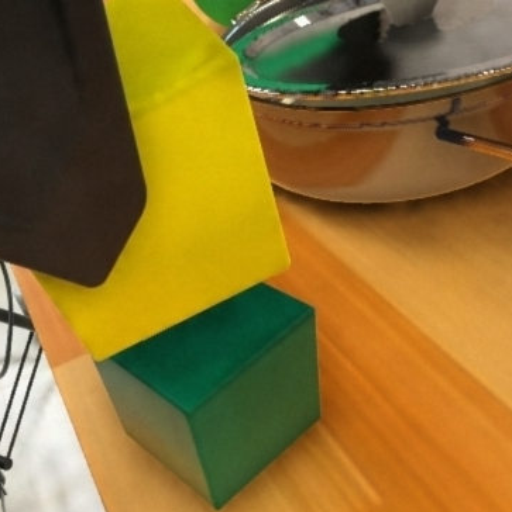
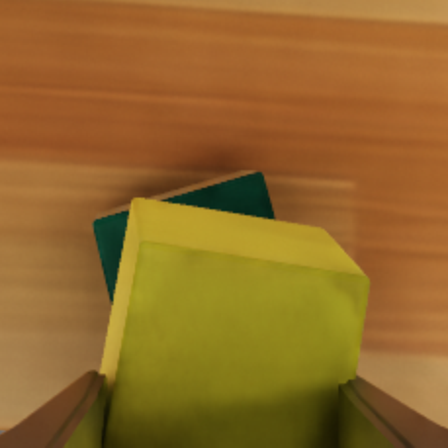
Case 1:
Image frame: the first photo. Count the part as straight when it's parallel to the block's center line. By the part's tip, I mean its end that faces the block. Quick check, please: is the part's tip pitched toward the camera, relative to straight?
No

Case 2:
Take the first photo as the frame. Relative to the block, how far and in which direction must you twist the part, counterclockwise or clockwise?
Twist it 24° counterclockwise.

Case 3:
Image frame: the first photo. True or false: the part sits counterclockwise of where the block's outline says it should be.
False.

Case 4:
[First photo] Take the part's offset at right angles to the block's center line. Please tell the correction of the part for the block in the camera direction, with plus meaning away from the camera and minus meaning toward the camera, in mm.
+1 mm

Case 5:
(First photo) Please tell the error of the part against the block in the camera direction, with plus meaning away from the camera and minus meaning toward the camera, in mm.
-1 mm

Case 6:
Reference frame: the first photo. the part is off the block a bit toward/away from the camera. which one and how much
toward, 1 mm

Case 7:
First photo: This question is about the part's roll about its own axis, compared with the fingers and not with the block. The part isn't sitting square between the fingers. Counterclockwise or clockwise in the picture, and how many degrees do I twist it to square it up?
Counterclockwise, 10°

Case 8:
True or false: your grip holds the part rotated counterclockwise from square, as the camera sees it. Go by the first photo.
False

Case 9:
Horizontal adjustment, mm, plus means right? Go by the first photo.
2 mm

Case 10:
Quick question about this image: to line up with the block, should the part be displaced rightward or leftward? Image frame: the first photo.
It should be displaced rightward.

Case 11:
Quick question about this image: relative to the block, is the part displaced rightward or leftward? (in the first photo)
It's displaced leftward.

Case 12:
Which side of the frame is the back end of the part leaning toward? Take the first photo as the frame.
Left

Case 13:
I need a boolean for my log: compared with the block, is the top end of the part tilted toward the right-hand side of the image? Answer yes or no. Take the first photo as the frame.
no
